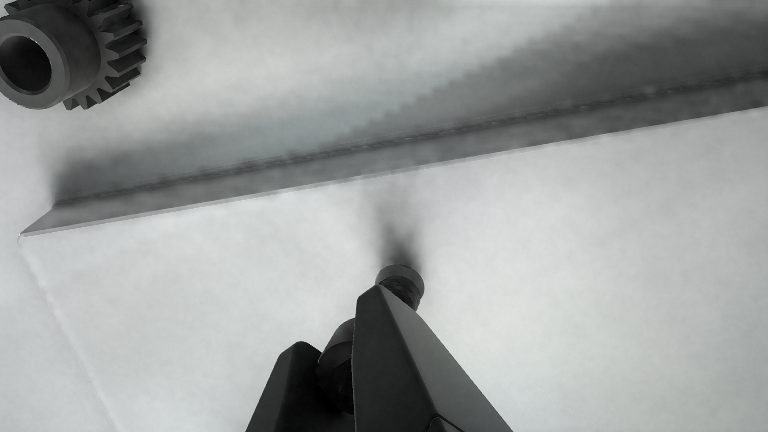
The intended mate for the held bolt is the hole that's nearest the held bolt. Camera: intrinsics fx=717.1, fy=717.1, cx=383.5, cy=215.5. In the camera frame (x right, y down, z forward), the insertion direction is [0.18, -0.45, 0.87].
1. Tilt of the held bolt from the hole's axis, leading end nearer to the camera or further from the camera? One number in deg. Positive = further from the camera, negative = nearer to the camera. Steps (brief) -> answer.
If it were straight, the held bolt would be seen about 35° from end-on
It's seen about 28° from end-on
Its back end leans 35 - 28 = 7° nearer to the camera, so its leading end points further from the camera
Answer: +7

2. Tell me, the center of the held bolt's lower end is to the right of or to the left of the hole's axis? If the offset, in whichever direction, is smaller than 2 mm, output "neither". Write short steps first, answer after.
Leading end at (398, 295), hole at (399, 286)
Gap along the axis ≈ 2.8 mm
Pushed straight in, it lands at (400, 286)
Its miss has a component of 1.4 px to the right
Scale that way ≈ 5.46 px/mm
Offset = 1.4 / 5.46 = 0.3 mm
Answer: neither

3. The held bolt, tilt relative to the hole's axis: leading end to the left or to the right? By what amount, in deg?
right, 4°
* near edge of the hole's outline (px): (405, 266)
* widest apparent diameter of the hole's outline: 49 px
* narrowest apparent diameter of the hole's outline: 41 px
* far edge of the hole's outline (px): (393, 305)
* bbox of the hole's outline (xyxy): [375, 265, 423, 306]
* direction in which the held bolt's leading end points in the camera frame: [0.22, -0.33, 0.92]
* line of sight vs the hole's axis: 34°
